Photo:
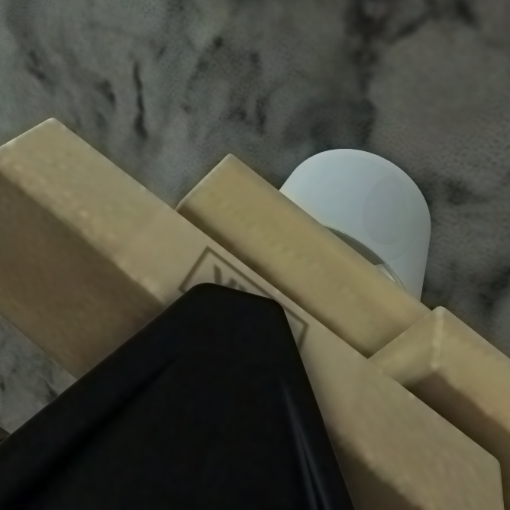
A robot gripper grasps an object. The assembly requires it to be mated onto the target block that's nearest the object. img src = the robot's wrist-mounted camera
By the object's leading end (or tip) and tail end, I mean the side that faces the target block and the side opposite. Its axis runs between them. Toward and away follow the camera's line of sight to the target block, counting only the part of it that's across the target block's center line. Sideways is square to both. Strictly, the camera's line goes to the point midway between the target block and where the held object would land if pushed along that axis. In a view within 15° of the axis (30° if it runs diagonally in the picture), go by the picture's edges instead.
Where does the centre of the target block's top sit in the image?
x=252, y=295
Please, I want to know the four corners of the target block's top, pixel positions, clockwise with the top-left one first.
x=181, y=198, x=371, y=354, x=323, y=391, x=150, y=243
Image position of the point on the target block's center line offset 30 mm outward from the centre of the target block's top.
x=179, y=419
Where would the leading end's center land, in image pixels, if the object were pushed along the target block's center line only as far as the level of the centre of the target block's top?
x=267, y=246
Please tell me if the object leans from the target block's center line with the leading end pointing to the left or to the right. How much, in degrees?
3° left
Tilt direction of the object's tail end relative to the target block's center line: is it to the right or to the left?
Right
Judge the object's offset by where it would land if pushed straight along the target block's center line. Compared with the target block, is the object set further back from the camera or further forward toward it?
Further forward
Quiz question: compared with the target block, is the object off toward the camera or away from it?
Toward it
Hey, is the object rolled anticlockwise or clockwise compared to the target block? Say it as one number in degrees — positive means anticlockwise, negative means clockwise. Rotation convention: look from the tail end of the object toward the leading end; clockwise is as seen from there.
0
